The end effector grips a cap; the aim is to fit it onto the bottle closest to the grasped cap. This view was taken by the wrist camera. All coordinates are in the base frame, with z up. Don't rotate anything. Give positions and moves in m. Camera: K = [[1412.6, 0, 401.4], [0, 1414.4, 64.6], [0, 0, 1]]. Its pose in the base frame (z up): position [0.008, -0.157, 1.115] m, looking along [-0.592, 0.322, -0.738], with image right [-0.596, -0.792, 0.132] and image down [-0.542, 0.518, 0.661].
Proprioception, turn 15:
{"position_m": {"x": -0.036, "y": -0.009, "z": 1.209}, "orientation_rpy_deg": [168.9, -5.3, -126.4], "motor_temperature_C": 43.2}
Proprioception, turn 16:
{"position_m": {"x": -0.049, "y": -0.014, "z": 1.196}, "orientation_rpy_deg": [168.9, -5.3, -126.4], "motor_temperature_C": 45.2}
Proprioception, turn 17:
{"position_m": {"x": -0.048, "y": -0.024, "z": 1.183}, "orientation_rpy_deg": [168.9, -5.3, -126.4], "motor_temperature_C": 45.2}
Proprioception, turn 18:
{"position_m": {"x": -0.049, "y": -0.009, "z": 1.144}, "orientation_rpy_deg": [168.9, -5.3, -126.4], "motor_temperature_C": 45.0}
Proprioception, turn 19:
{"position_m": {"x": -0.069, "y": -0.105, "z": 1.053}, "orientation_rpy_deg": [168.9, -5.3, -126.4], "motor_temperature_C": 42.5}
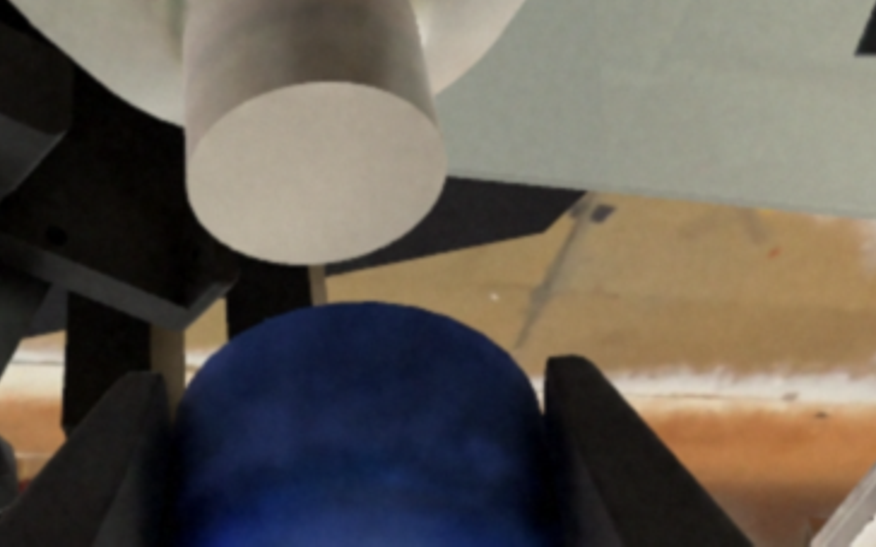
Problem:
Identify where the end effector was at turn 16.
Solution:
{"x": -0.049, "y": -0.014, "z": 1.196}
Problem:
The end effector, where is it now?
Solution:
{"x": -0.069, "y": -0.105, "z": 1.053}
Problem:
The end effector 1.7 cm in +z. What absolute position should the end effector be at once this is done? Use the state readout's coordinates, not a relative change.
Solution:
{"x": -0.069, "y": -0.105, "z": 1.070}
